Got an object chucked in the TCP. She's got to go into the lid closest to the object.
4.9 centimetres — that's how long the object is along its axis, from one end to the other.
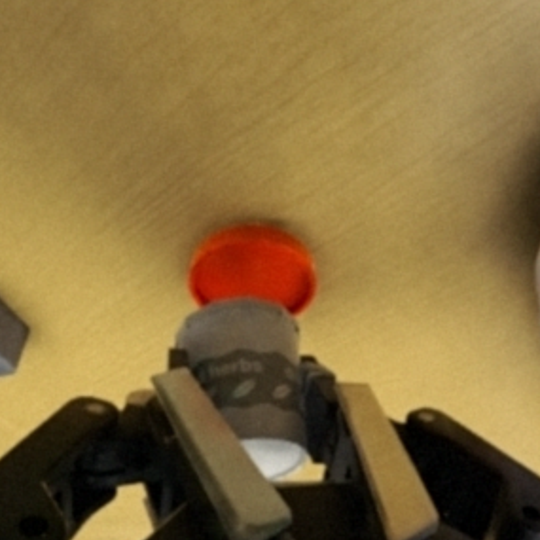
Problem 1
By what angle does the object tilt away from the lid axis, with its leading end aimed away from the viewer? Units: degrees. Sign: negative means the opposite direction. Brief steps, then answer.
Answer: If it were straight, the object would be seen about 53° from end-on
It's seen about 52° from end-on
Its tail end leans 53 - 52 = 1° toward the viewer, so its leading end points away from the viewer
Final answer: 1
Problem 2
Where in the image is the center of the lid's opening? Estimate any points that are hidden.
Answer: [252, 287]
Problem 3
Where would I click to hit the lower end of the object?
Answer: [237, 339]
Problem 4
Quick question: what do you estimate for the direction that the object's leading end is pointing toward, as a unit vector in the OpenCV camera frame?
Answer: [0.01, -0.75, 0.66]
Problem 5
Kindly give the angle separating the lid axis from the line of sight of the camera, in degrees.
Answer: 48
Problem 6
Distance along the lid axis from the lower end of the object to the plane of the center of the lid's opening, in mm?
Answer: 27.0 mm
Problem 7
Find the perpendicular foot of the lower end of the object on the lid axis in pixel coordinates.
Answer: [250, 342]
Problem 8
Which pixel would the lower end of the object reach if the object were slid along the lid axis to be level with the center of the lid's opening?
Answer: [240, 284]
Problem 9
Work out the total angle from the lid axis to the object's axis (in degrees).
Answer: 8
